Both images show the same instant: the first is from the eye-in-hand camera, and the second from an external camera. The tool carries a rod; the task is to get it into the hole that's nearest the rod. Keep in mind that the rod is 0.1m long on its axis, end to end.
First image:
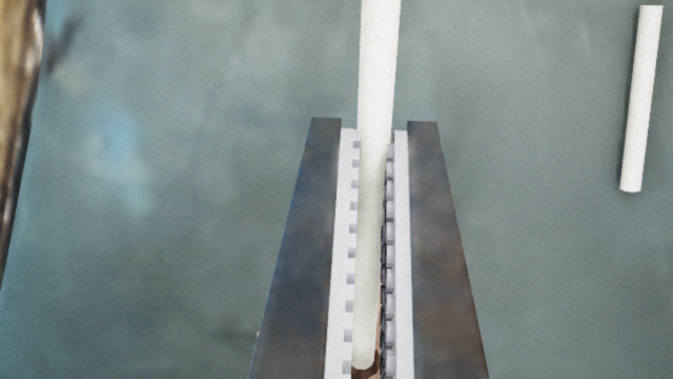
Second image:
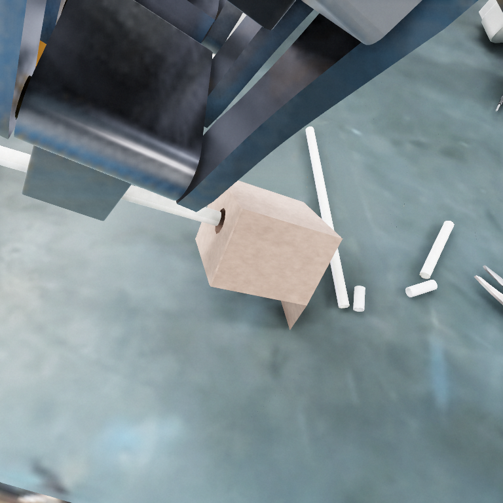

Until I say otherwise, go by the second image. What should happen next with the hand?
It's lined up and straight, so push it straight in.
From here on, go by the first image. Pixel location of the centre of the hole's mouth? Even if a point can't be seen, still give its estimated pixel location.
(359, 360)
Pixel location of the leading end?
(361, 359)
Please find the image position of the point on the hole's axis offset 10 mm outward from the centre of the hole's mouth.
(359, 330)
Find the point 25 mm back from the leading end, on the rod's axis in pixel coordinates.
(365, 277)
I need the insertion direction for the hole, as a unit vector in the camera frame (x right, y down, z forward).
[0.01, 0.77, 0.64]
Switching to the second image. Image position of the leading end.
(218, 218)
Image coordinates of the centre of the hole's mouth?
(220, 220)
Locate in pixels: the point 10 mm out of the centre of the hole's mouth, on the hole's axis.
(193, 213)
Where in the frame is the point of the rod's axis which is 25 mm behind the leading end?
(148, 198)
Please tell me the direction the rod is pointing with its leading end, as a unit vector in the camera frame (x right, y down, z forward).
[0.89, 0.24, 0.39]
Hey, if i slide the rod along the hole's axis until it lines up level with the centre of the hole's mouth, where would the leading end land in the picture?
(220, 219)
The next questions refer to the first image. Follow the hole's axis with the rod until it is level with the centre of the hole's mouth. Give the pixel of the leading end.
(361, 361)
